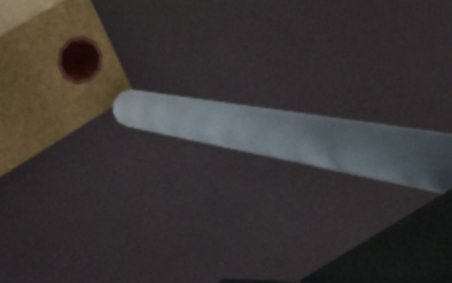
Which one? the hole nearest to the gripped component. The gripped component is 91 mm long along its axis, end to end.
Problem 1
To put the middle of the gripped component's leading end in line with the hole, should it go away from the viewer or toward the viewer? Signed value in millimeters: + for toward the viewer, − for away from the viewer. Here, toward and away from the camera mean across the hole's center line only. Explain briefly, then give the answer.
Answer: Leading end at x=126, y=107, hole at x=80, y=60
Gap along the axis ≈ 0.9 mm
Pushed straight in, it lands at x=124, y=106
Its miss has a component of 54.7 px away from the viewer
Scale that way ≈ 5.25 px/mm
Offset = 54.7 / 5.25 = 10.4 mm
Answer: 10.4
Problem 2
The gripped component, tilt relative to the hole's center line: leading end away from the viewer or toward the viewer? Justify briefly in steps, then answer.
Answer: If it were straight, the gripped component would be seen about 28° from end-on
It's seen about 32° from end-on
Its tail end leans 32 - 28 = 4° away from the viewer, so its leading end points toward the viewer
Answer: Toward
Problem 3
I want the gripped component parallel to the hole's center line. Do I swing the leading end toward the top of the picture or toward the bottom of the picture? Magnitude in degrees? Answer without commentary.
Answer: 4° up
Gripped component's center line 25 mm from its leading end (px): x=214, y=123
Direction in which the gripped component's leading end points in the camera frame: [-0.51, -0.08, 0.86]
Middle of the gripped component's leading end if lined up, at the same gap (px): x=82, y=60
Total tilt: 6°
